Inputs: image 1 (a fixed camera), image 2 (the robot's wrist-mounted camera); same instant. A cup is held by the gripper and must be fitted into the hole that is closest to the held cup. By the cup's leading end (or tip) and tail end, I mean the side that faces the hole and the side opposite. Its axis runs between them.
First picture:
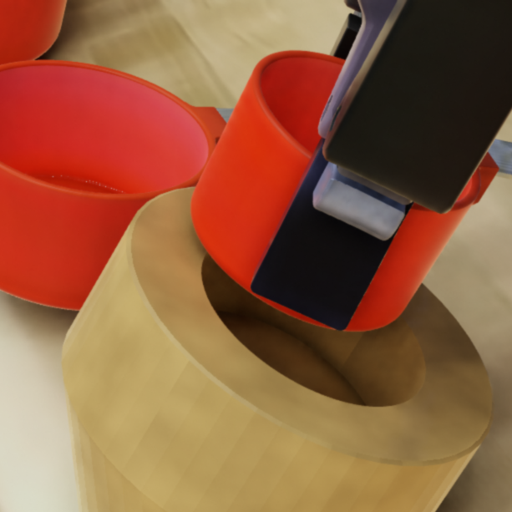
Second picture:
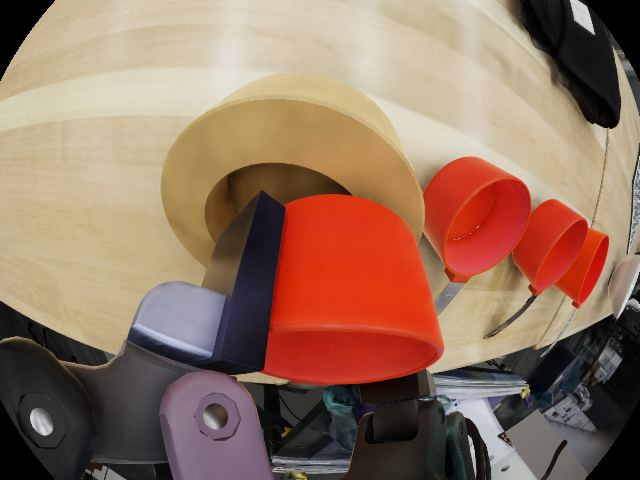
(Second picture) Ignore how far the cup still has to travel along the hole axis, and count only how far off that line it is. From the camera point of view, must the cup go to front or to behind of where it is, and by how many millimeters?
To front, 2.5 mm
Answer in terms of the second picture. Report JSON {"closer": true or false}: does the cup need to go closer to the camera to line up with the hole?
{"closer": true}
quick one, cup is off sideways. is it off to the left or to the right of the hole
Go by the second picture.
to the right
